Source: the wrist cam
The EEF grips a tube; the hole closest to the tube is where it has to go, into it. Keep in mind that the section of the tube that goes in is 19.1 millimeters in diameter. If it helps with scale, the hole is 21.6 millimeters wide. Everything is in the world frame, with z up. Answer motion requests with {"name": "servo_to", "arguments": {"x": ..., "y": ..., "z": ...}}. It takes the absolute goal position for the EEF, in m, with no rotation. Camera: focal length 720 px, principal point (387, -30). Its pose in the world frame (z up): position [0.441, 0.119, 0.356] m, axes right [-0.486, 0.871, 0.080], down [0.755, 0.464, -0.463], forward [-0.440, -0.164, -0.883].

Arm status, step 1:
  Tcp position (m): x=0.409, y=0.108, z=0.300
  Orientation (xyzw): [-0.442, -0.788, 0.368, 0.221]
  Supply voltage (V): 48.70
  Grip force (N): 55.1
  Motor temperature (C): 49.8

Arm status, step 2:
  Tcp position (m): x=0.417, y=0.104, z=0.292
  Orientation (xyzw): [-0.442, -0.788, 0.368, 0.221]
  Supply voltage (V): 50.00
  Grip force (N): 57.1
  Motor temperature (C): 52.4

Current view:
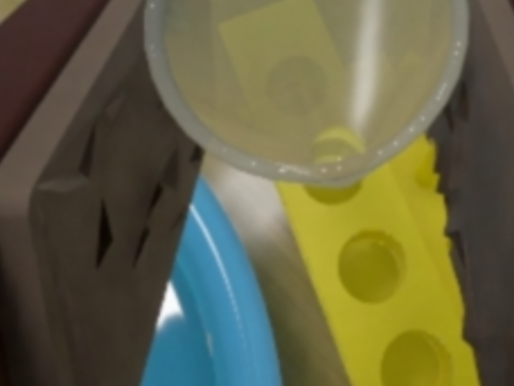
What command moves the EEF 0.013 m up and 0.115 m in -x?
{"name": "servo_to", "arguments": {"x": 0.302, "y": 0.104, "z": 0.305}}
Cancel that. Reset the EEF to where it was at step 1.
{"name": "servo_to", "arguments": {"x": 0.409, "y": 0.108, "z": 0.300}}
